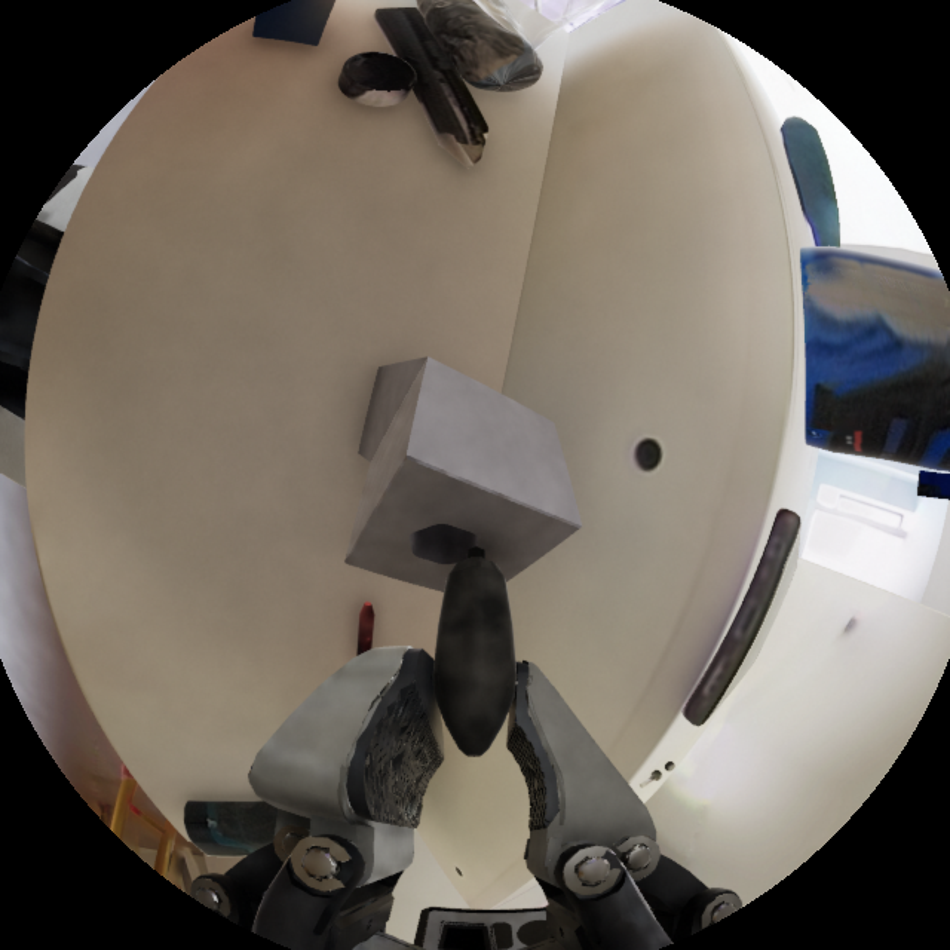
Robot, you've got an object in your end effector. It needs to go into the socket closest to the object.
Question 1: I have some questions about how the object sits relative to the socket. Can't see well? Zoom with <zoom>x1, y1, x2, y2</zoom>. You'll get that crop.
<zoom>270, 450, 620, 800</zoom>
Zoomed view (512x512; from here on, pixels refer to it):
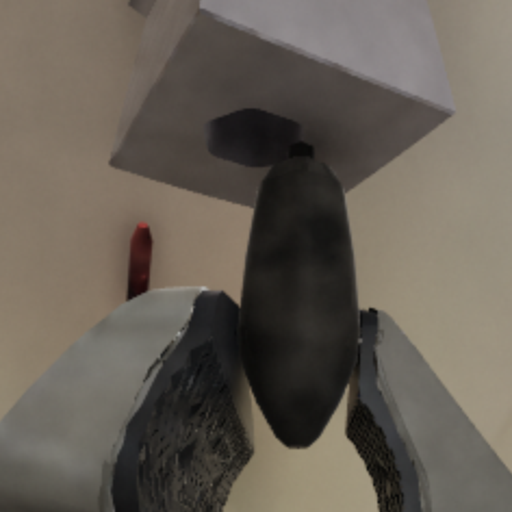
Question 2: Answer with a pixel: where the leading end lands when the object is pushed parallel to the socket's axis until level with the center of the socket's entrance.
(301, 147)
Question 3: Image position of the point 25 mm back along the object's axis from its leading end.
(299, 259)
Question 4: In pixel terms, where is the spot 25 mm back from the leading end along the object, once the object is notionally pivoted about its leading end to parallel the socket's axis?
(302, 270)
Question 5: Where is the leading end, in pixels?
(301, 151)
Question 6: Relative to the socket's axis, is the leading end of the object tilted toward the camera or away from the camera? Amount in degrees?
10° away
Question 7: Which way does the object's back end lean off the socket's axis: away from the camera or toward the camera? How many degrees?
10° toward
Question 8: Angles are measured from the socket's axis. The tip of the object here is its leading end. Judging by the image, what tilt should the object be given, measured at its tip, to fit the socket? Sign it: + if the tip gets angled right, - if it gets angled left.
-2°
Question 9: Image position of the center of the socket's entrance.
(254, 140)
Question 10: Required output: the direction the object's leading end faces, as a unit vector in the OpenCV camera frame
[0.01, -0.57, 0.82]
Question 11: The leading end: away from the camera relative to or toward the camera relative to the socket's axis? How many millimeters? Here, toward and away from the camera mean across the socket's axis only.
2.1 mm away
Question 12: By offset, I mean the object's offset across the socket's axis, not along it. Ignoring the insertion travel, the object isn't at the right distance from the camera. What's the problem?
It's too far from the camera.
